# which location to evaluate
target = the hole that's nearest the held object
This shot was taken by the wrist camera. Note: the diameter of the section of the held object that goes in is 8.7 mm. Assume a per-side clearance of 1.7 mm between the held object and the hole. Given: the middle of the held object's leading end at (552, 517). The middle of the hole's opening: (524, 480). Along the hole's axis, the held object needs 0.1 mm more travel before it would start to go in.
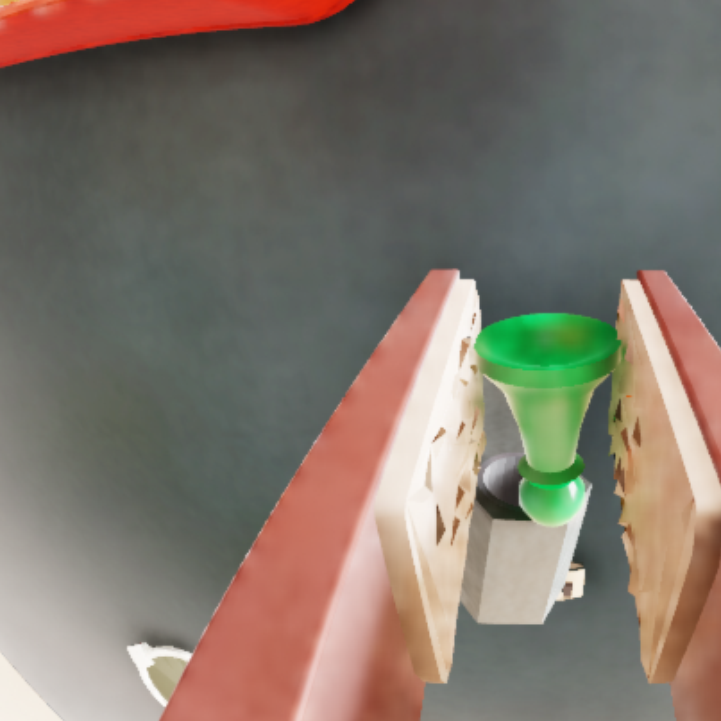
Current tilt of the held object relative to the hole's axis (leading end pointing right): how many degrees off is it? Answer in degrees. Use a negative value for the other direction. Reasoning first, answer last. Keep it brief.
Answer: Leading end at (552, 517)
20 mm back along its center line: (548, 387)
If it were straight, that would be at (581, 391)
The difference has a component of 32.3 px left
At about 8.45 px/mm, that's 32.3 / 8.45 = 3.8 mm
Its back end leans asin(3.8 / 20) = 11° that way, so its leading end points right
Answer: 11

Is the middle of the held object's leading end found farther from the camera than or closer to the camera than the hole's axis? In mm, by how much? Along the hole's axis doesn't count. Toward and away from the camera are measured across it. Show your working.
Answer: Leading end at (552, 517), hole at (524, 480)
Gap along the axis ≈ 0.1 mm
Pushed straight in, it lands at (552, 517)
Its miss has a component of 30.7 px closer to the camera
Scale that way ≈ 4.41 px/mm
Offset = 30.7 / 4.41 = 7.0 mm
Answer: Closer, 7.0 mm

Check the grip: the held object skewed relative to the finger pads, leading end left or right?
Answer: Right
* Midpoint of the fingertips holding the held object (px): (547, 359)
